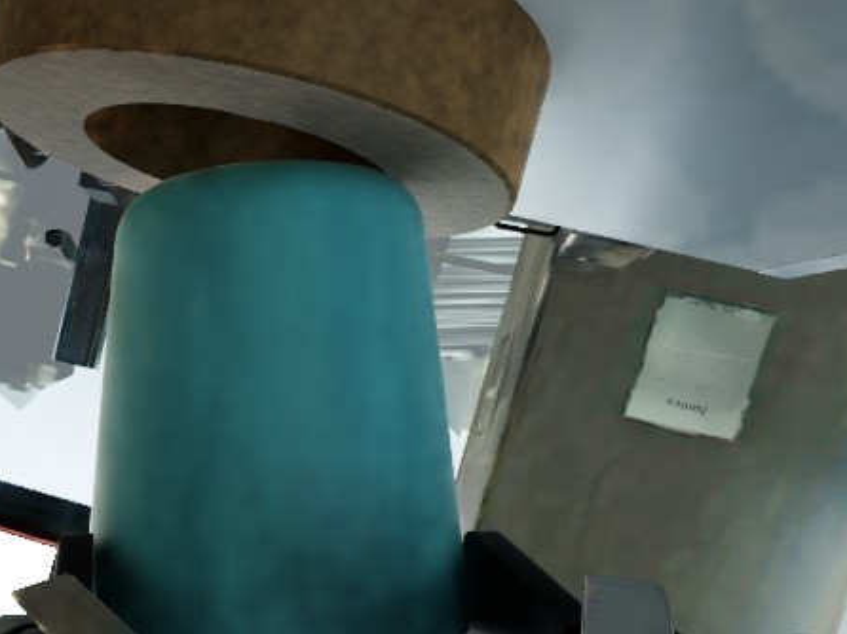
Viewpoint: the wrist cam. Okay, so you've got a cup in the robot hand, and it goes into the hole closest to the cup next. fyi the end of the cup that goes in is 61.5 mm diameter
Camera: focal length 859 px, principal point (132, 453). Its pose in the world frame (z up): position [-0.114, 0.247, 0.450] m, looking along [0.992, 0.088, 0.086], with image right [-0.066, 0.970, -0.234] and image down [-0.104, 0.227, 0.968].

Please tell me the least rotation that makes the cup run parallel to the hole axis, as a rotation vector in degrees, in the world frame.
[15, 1, 0]
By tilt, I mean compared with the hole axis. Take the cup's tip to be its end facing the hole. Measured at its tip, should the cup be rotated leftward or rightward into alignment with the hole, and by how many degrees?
Rightward, 15°
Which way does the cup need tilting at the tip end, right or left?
Right
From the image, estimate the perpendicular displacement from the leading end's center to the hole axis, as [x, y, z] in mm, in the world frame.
[16.6, -4.1, 0.0]
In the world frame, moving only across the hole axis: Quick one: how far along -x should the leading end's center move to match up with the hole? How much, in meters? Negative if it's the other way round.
-0.0166
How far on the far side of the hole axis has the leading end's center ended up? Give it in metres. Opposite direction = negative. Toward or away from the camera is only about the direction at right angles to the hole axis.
-0.0158
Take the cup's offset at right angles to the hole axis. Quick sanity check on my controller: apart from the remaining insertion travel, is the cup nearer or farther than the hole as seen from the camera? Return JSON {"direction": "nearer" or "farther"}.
{"direction": "nearer"}
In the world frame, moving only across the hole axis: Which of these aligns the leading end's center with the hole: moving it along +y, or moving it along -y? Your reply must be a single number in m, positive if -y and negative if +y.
+0.0041
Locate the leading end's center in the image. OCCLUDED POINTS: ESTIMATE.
(264, 185)
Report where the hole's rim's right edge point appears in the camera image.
(392, 201)
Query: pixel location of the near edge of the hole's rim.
(246, 115)
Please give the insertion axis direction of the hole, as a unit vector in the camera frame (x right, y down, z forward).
[0.23, -0.97, -0.09]
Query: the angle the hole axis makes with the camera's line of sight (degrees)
75
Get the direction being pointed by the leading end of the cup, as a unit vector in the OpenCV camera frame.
[-0.03, -1.00, -0.09]
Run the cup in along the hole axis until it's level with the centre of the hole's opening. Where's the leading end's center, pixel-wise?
(273, 151)
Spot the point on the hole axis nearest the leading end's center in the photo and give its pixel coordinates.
(229, 196)
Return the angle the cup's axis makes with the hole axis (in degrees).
15
